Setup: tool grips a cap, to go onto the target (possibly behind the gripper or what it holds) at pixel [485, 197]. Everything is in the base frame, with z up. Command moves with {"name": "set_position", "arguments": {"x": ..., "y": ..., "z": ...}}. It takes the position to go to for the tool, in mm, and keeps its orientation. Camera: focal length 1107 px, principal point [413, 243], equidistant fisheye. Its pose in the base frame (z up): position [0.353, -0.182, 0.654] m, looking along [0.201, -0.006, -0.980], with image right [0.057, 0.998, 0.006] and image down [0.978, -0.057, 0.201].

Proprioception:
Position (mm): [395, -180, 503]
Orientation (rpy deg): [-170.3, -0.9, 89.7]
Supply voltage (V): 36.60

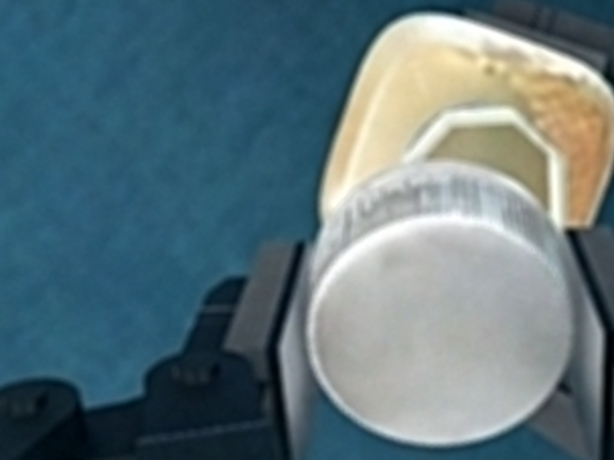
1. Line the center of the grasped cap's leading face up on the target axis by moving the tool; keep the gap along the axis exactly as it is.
{"name": "set_position", "arguments": {"x": 390, "y": -170, "z": 503}}
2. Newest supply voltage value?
36.60 V
